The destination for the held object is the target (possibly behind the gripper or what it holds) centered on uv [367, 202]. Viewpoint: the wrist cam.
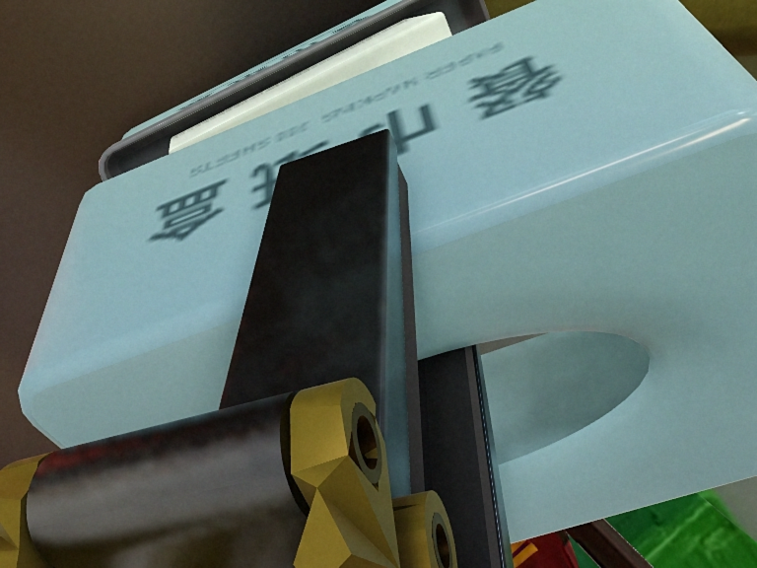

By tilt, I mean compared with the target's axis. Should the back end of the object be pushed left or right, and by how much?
Right, 9°
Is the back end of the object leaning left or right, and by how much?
Left, 9°
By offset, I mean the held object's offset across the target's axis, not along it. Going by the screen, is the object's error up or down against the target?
The error is down on the screen.
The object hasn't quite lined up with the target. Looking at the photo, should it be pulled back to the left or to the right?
It should be pulled back to the left.
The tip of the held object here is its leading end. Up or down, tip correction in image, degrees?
Down 22°
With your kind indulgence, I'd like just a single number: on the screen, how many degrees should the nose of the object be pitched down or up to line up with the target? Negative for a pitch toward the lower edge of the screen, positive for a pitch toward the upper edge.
-22°
